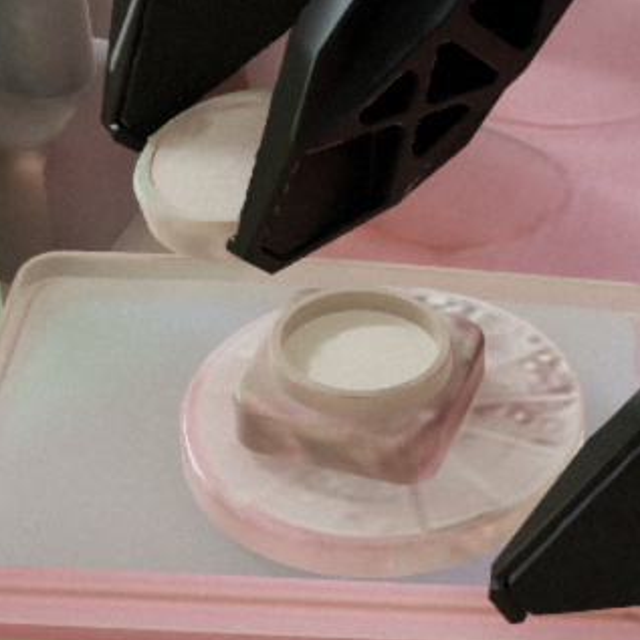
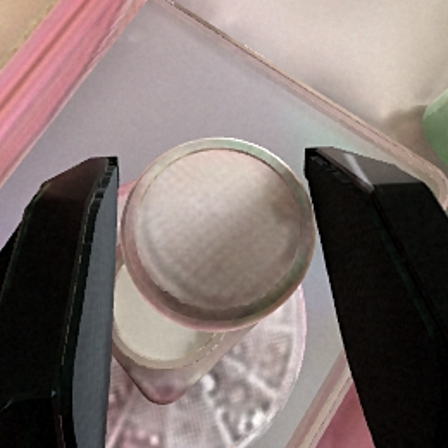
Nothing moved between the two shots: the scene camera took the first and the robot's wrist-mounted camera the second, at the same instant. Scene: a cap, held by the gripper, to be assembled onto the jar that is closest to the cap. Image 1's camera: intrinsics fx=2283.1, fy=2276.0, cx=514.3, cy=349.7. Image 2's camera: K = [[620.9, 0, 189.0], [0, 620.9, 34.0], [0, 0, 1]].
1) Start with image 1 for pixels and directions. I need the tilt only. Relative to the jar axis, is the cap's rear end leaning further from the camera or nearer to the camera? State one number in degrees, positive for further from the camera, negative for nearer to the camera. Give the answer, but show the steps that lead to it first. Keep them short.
Leading end at (255, 190)
10 mm back along its center line: (237, 131)
If it were straight, that would be at (251, 128)
The difference has a component of 1.7 px nearer to the camera
At about 4.15 px/mm, that's 1.7 / 4.15 = 0.4 mm
Its rear end leans asin(0.4 / 10) = 2° that way, so its leading end points further from the camera
So: -2
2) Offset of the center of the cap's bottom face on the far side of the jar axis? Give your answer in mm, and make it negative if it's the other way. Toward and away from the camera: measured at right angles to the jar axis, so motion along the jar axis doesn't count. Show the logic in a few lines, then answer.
Leading end at (255, 190), jar at (359, 339)
Gap along the axis ≈ 23.4 mm
Pushed straight on, it lands at (266, 326)
Its miss has a component of 18.1 px further from the camera
Scale that way ≈ 4.39 px/mm
Offset = 18.1 / 4.39 = 4.1 mm
So: 4.1
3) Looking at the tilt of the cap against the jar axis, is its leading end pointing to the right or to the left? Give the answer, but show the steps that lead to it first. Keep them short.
Leading end at (255, 190)
10 mm back along its center line: (237, 131)
If it were straight, that would be at (251, 128)
The difference has a component of 14.2 px to the left
At about 7.62 px/mm, that's 14.2 / 7.62 = 1.9 mm
Its rear end leans asin(1.9 / 10) = 11° that way, so its leading end points to the right
So: right
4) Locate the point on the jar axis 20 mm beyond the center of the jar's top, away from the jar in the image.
(354, 223)
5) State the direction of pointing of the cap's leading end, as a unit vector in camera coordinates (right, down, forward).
[0.17, 0.73, 0.66]
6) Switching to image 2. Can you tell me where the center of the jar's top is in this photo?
(168, 297)
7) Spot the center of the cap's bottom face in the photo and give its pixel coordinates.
(216, 234)
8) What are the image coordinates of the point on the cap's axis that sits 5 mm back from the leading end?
(218, 226)
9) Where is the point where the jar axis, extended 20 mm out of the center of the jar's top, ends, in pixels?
(161, 299)
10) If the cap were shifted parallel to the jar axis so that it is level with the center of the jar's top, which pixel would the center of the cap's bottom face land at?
(215, 244)
